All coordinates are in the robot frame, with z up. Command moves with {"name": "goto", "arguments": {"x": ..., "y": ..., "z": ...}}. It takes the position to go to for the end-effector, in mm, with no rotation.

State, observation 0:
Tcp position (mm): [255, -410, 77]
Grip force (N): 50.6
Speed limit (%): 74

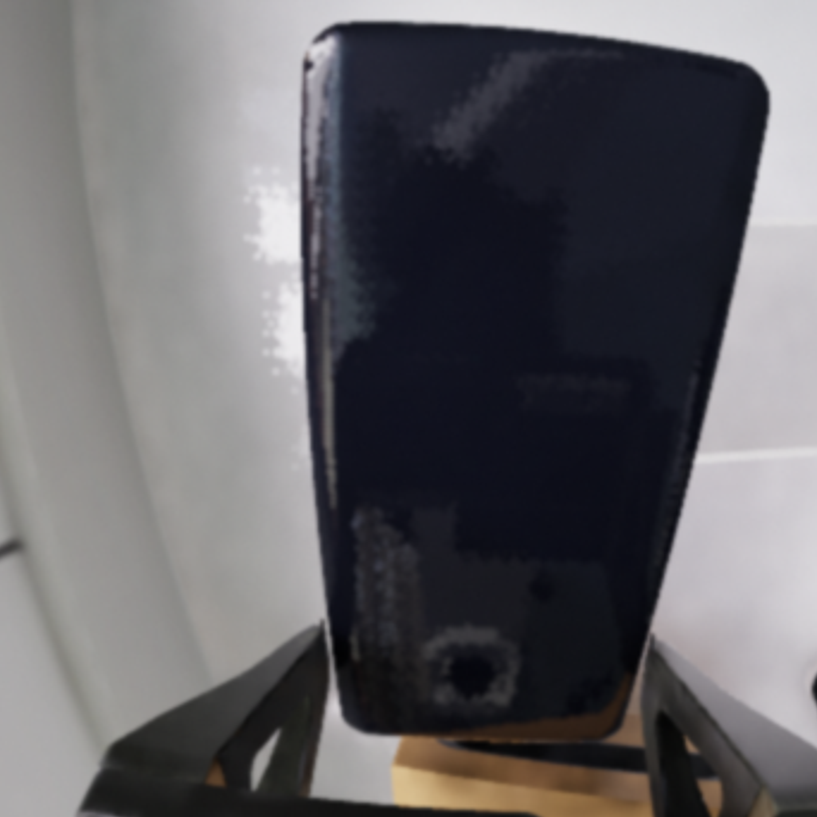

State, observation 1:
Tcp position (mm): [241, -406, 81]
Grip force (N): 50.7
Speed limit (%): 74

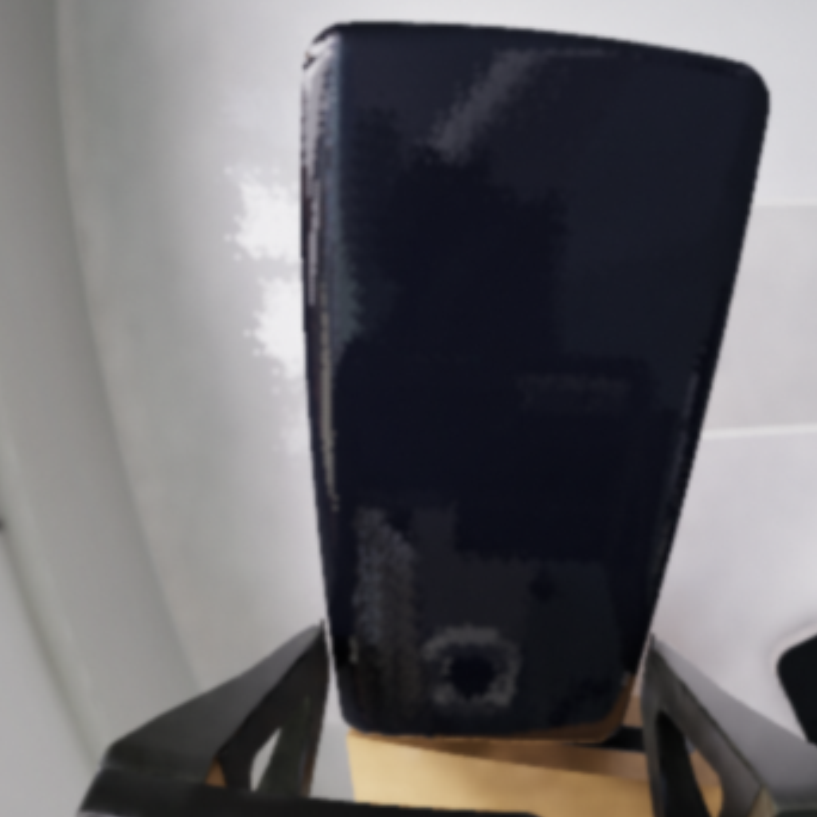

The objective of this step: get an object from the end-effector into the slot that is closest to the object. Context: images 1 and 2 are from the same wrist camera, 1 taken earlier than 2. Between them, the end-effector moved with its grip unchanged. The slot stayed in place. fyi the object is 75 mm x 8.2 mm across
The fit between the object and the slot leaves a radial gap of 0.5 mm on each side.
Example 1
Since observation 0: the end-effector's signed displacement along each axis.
[-14, 4, 4]

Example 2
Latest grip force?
50.7 N
